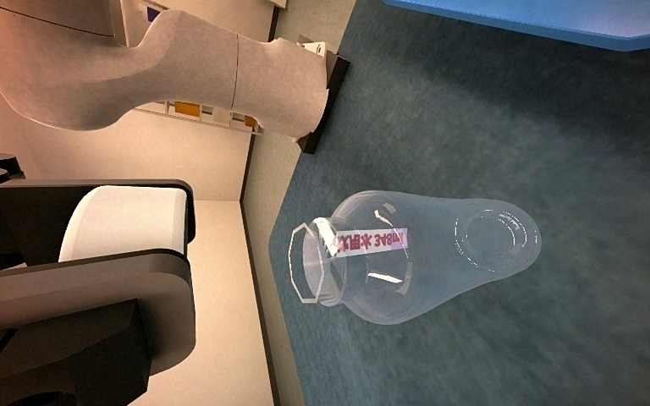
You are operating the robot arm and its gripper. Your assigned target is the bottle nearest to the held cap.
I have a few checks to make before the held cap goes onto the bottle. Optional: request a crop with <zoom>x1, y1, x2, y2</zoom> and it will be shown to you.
<zoom>100, 80, 400, 380</zoom>
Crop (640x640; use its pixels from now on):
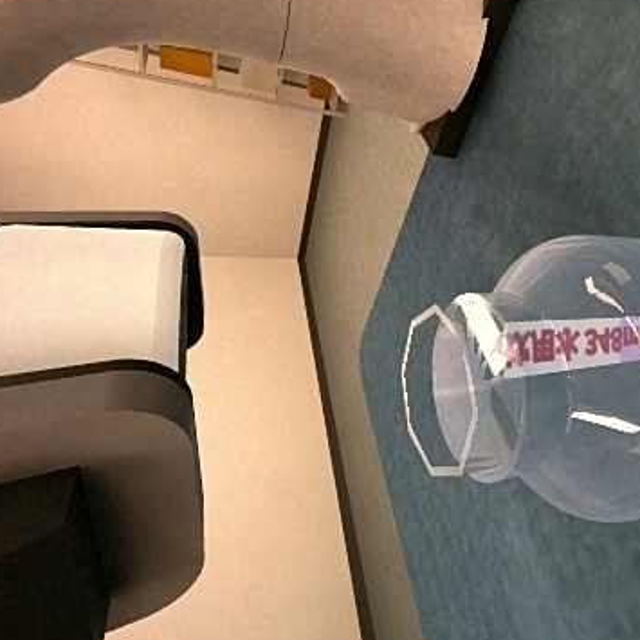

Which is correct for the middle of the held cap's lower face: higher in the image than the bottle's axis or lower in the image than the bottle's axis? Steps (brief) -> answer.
Leading end at [183, 375], bottle at [433, 389]
Gap along the axis ≈ 37.2 mm
Pushed straight on, it lands at [445, 351]
Its miss has a component of 37.0 px up in the image
Scale that way ≈ 5.9 px/mm
Offset = 37.0 / 5.9 = 6.3 mm
Final answer: higher

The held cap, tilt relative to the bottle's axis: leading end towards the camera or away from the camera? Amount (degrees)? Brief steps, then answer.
Leading end at [183, 375]
10 mm back along its center line: [76, 386]
If it were straight, that would be at [77, 385]
The difference has a component of 0.2 px towards the camera
At about 2.11 px/mm, that's 0.2 / 2.11 = 0.1 mm
Its back end leans asin(0.1 / 10) = 1° that way, so its leading end points away from the camera
Final answer: 1° away

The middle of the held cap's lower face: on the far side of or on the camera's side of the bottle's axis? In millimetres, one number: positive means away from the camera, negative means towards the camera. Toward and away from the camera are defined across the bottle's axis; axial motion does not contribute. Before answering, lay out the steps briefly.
Leading end at [183, 375], bottle at [433, 389]
Gap along the axis ≈ 37.2 mm
Pushed straight on, it lands at [445, 351]
Its miss has a component of 15.9 px towards the camera
Scale that way ≈ 2.53 px/mm
Offset = 15.9 / 2.53 = 6.3 mm
Final answer: -6.3

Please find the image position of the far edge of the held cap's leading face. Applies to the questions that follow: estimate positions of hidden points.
[186, 380]

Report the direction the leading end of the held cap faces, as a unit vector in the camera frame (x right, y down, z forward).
[0.84, 0.01, 0.54]

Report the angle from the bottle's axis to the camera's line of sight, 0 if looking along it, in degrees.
65

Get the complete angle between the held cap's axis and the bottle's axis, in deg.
1
